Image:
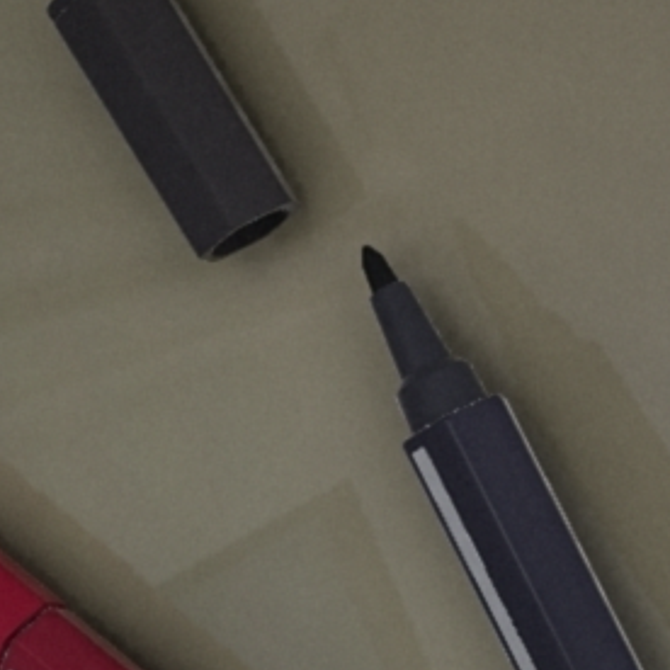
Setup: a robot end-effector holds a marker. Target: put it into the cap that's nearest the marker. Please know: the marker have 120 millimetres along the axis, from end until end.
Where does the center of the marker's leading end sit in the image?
(364, 244)
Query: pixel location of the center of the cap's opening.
(250, 233)
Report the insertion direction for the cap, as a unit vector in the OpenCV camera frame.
[-0.51, -0.85, -0.10]
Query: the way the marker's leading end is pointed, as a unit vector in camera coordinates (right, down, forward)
[-0.45, -0.89, 0.01]
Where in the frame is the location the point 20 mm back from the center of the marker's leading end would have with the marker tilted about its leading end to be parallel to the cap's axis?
(480, 437)
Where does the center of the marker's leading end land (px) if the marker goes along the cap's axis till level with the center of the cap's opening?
(318, 169)
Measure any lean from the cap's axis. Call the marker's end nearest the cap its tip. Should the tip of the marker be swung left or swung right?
It should be swung left.
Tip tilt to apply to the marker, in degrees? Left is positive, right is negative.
+5°
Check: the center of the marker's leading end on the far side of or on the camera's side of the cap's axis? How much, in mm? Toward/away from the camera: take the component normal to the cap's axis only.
8.7 mm to the camera's side
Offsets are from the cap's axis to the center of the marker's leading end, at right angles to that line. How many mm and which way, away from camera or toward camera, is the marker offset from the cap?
8.7 mm toward the camera.
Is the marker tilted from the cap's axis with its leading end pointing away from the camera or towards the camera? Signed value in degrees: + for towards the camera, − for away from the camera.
-6
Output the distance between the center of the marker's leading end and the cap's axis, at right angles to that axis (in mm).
12.0
